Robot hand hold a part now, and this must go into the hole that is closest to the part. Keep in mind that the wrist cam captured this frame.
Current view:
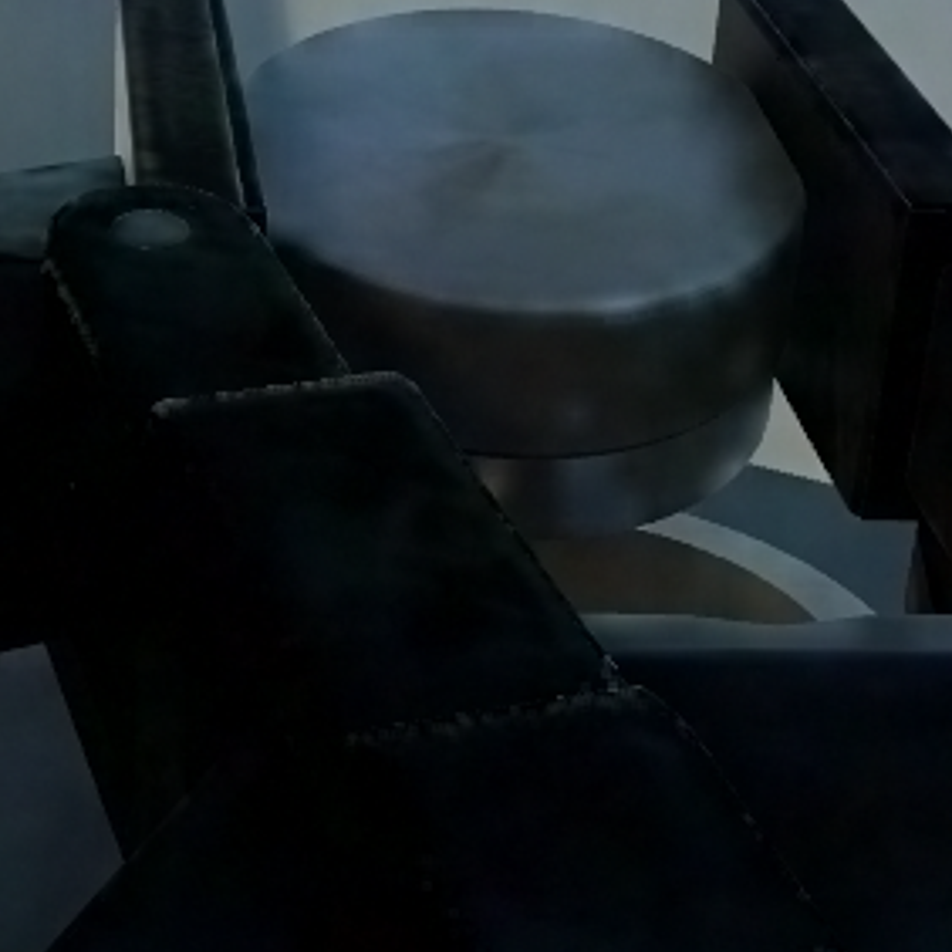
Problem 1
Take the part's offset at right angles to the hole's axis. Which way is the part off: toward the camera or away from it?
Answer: Toward the camera, 3 mm.
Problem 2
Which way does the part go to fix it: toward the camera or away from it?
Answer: Away from the camera, 3 mm.
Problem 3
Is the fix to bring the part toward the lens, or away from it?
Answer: Away from the lens, 3 mm.
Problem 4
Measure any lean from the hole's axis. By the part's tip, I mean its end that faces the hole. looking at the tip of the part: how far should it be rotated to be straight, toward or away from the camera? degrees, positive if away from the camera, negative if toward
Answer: -14°
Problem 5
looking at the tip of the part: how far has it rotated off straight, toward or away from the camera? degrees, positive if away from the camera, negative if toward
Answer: +14°
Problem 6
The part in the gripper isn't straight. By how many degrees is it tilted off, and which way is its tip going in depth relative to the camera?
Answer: 14°, tip away from the camera
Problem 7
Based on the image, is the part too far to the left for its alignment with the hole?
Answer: Yes
